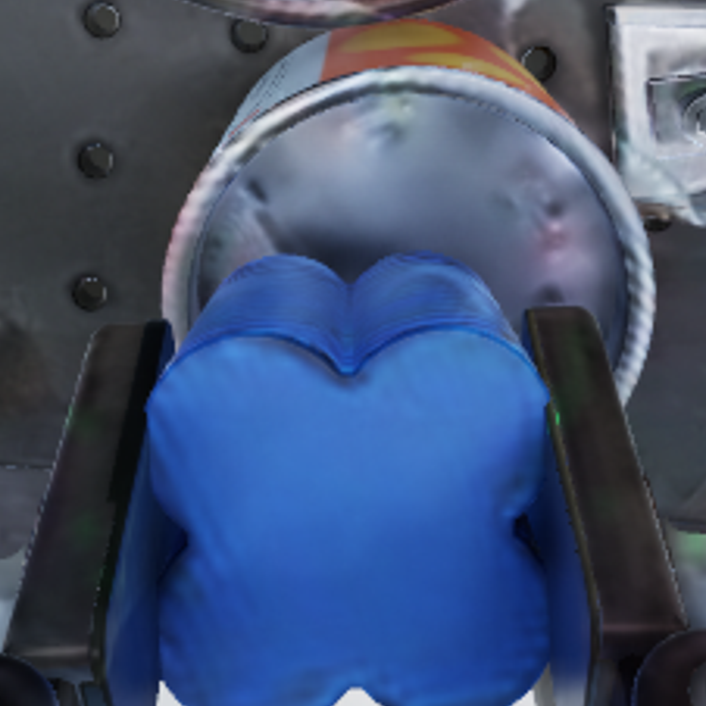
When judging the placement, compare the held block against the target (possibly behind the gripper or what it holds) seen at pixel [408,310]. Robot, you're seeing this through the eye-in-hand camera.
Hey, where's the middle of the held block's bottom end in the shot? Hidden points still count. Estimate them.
(353,397)
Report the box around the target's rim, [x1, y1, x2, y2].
[189, 96, 626, 505]
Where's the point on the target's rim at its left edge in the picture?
(188,322)
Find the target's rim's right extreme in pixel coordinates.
(628,298)
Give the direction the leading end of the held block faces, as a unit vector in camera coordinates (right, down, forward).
[-0.02, -0.07, 1.00]
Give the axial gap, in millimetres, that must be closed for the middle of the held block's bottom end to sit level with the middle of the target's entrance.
7.9 mm
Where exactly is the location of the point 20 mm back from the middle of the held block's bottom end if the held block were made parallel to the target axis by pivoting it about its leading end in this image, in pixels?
(352,485)
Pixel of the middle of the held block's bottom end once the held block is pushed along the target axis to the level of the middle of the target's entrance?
(353,369)
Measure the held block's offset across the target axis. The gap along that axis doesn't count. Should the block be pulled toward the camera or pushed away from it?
pulled
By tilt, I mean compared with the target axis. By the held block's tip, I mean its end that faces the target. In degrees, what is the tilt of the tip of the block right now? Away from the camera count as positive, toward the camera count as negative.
+10°
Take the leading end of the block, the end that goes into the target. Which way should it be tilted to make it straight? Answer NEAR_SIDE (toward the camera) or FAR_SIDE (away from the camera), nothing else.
NEAR_SIDE
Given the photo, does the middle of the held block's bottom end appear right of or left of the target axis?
Left
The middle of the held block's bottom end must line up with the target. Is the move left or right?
Right
